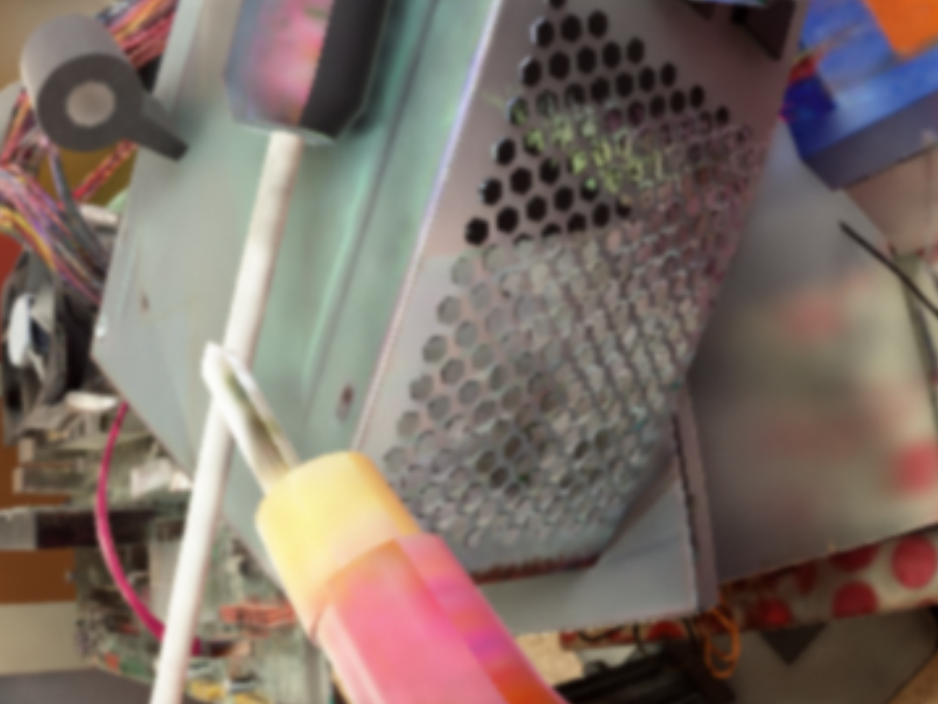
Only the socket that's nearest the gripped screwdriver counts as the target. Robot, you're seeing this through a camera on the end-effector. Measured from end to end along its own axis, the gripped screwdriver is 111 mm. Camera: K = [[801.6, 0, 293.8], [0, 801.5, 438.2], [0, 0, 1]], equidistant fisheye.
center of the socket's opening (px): (90, 104)
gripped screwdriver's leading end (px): (208, 342)
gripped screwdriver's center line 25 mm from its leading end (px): (281, 474)
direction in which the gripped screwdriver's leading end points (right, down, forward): [-0.42, -0.70, 0.58]
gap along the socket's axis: 0.0697 m
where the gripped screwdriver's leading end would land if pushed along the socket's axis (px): (103, 128)
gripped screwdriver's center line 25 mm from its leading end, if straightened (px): (274, 476)
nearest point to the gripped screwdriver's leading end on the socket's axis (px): (190, 312)

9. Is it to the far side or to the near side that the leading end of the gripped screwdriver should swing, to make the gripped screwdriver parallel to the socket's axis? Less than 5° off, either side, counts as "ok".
ok

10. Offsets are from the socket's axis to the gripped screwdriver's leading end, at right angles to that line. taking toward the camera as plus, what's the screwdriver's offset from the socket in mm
-6.4 mm

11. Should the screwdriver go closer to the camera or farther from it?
Closer

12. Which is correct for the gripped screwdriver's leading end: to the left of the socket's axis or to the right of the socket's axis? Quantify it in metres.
right, 0.0003 m
